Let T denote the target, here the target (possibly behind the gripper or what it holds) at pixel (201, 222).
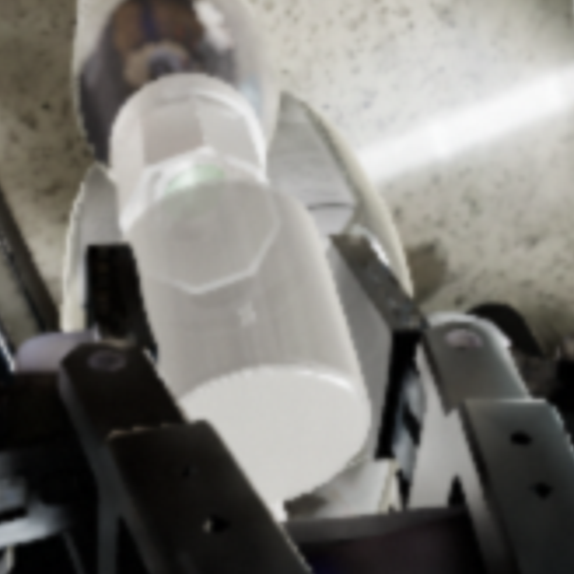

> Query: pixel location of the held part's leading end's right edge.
(318, 238)

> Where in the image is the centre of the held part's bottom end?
(218, 261)

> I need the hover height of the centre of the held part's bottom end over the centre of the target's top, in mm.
11.9

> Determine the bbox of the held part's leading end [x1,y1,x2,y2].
[115, 177, 318, 335]

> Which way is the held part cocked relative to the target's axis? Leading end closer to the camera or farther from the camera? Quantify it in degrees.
13° closer

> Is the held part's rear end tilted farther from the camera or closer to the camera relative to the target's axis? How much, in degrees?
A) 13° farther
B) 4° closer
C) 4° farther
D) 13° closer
A

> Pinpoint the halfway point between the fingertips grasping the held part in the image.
(222, 294)

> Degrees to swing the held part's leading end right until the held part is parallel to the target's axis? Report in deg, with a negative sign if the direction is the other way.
1

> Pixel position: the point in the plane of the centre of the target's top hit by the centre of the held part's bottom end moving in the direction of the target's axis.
(211, 230)

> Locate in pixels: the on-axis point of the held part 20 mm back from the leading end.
(237, 343)
